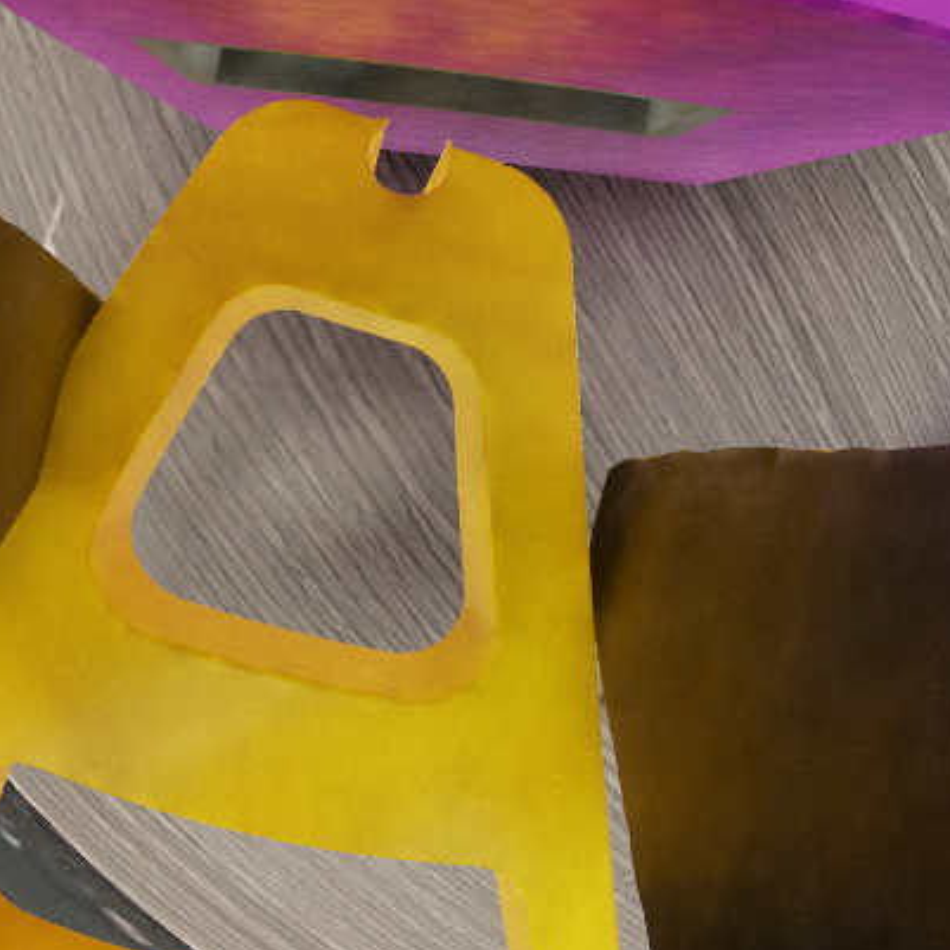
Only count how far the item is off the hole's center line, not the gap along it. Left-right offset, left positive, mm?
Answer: 1.5 mm
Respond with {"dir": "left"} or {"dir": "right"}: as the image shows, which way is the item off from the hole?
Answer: {"dir": "left"}
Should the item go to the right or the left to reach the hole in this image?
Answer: The right
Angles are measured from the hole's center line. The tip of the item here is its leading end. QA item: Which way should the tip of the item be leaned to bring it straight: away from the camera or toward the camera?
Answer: The tip should be leaned 15° toward the camera.
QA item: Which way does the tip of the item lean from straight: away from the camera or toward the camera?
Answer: The tip leans 15° away from the camera.
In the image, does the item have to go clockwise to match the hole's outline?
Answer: No.
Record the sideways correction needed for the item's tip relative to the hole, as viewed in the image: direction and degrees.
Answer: Left, 11°
